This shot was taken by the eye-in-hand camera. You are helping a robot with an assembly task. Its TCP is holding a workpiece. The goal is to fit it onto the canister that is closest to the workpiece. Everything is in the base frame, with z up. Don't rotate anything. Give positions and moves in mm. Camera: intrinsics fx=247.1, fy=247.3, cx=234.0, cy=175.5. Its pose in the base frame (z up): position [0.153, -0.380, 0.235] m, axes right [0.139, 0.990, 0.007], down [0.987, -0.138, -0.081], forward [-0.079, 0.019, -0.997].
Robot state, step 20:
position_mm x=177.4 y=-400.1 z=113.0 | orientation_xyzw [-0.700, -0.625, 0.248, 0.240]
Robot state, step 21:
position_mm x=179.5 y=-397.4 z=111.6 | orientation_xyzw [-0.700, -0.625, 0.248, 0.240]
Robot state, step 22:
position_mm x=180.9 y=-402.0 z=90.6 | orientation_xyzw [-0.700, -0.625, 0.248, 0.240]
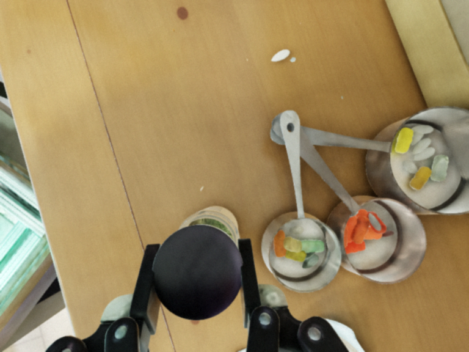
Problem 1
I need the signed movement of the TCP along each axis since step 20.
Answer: x=3.5 y=-1.9 z=-22.4

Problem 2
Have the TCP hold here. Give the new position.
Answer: x=180.9 y=-402.0 z=90.6

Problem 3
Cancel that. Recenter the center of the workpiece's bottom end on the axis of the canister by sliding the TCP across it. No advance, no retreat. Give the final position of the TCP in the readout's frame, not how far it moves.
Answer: x=174.1 y=-399.8 z=90.6

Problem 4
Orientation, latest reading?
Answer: [-0.700, -0.625, 0.248, 0.240]
